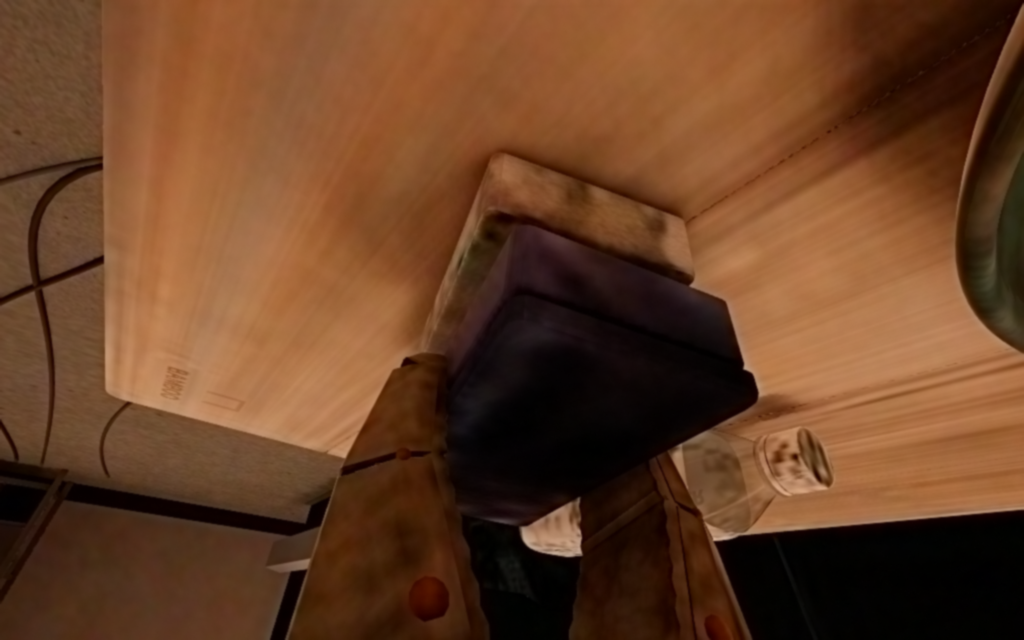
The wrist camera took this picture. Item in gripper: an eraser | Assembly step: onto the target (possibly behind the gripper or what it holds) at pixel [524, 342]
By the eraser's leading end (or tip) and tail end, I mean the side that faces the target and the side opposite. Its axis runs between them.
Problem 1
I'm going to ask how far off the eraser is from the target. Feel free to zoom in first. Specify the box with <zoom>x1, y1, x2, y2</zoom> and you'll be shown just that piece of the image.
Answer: <zoom>270, 40, 760, 530</zoom>
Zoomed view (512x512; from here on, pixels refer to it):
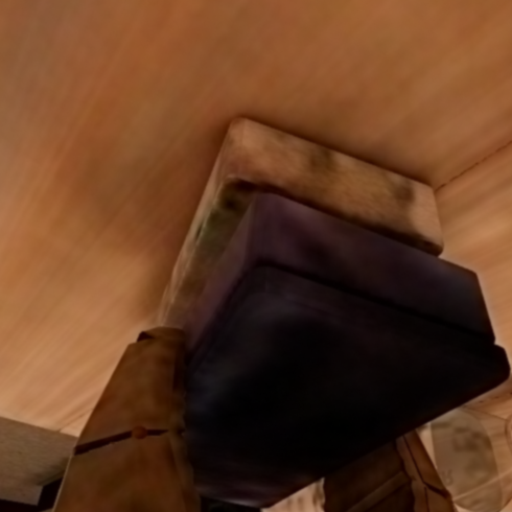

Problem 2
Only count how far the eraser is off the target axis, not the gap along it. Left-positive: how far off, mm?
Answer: -0.7 mm

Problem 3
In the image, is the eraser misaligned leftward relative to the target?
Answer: No

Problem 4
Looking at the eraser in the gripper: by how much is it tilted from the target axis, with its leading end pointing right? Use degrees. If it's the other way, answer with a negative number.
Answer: 1

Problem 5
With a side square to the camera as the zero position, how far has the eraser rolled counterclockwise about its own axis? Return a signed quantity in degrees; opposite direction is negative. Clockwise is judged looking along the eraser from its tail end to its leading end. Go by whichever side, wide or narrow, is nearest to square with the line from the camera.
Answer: -22

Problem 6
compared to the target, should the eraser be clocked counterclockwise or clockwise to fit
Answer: counterclockwise

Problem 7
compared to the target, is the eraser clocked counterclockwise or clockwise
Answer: clockwise

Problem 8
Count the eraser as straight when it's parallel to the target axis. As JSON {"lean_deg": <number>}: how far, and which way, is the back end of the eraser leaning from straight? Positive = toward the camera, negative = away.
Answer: {"lean_deg": 4}

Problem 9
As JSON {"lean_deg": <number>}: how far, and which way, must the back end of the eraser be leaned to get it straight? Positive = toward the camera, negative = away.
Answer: {"lean_deg": -4}

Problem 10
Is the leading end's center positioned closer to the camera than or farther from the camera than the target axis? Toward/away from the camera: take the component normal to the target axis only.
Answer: farther

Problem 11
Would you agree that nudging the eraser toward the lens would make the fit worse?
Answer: No
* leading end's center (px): (265, 356)
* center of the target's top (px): (266, 316)
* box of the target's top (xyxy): [145, 172, 453, 390]
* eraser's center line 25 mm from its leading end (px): (260, 429)
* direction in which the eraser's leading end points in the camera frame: [0.08, -0.78, 0.63]
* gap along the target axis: 12.6 mm
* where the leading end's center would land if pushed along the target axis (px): (267, 323)
